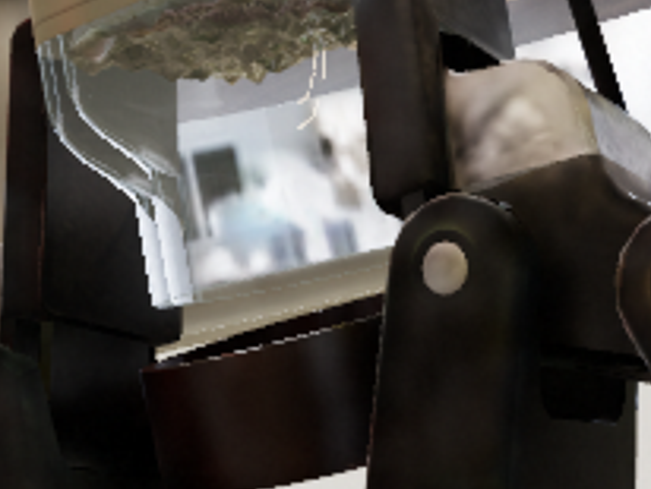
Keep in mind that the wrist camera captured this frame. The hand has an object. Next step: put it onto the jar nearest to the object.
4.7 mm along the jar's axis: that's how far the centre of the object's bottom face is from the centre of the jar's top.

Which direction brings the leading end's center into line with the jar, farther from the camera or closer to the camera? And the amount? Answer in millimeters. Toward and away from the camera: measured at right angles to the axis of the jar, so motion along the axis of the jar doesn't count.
Unclear from this view: somewhere between 14.0 mm closer and 13.0 mm farther. I'd look again from closer, or from another side.

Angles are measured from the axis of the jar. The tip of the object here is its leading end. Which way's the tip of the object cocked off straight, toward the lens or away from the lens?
Toward

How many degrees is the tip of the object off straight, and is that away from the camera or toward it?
4°, toward the camera

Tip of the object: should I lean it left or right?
Right.
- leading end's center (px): (338,313)
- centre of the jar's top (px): (330,269)
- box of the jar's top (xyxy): [153, 228, 505, 307]
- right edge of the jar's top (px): (505,231)
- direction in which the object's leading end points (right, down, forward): [-0.26, -0.94, 0.20]
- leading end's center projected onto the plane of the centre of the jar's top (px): (329,270)
